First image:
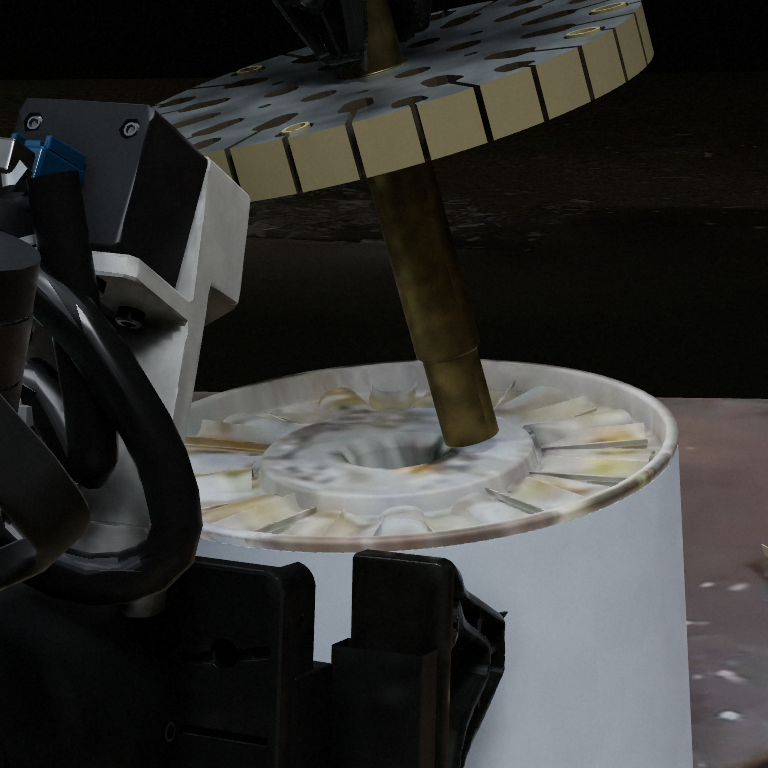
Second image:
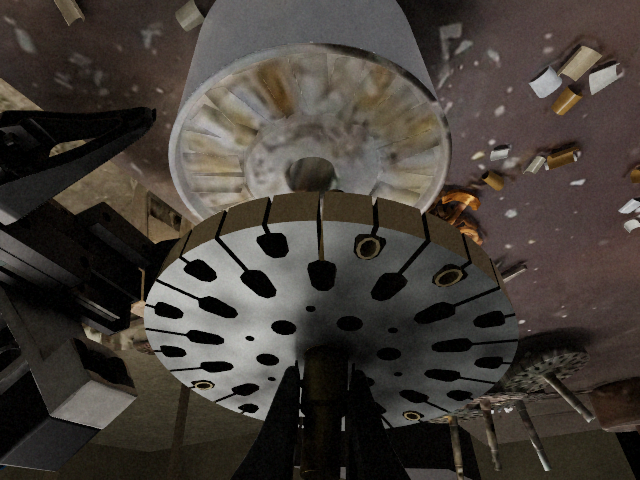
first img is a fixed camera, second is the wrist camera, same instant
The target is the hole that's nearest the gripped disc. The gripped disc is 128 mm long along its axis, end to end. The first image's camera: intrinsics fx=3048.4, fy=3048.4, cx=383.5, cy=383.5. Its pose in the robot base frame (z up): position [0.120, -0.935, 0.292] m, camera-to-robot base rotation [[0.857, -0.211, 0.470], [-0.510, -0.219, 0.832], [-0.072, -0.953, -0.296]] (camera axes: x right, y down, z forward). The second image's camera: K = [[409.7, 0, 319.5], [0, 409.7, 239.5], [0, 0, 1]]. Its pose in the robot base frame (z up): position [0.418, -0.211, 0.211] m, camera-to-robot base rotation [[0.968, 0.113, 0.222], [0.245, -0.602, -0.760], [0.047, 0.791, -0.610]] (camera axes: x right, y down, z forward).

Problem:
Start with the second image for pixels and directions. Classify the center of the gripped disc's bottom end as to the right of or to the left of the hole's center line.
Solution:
right

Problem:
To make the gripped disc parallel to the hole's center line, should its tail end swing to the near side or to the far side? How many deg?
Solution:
9° to the far side

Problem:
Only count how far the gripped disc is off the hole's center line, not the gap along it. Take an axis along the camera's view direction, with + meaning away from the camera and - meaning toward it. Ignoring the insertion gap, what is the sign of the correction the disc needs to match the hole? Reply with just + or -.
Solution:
-

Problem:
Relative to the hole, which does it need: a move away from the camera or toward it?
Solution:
toward

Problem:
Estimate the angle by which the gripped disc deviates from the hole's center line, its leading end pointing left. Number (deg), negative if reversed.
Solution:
-6

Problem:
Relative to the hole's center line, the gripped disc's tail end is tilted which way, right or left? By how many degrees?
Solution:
6° left

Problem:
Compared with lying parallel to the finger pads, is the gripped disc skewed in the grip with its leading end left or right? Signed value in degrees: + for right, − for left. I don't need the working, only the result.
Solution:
2
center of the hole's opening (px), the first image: (396, 449)
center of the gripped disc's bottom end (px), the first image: (472, 437)
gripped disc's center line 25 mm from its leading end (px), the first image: (445, 337)
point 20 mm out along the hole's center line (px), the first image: (390, 368)
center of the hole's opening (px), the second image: (312, 177)
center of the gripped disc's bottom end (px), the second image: (335, 199)
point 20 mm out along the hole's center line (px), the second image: (313, 208)
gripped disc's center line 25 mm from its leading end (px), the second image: (333, 232)
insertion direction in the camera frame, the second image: [-0.05, -0.79, 0.61]
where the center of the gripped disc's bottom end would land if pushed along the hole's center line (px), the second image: (335, 196)
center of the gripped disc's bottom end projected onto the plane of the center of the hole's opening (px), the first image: (472, 446)

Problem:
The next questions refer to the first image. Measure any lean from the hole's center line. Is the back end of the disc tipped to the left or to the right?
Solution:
left

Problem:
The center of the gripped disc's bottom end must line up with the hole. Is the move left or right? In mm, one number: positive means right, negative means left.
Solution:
-18
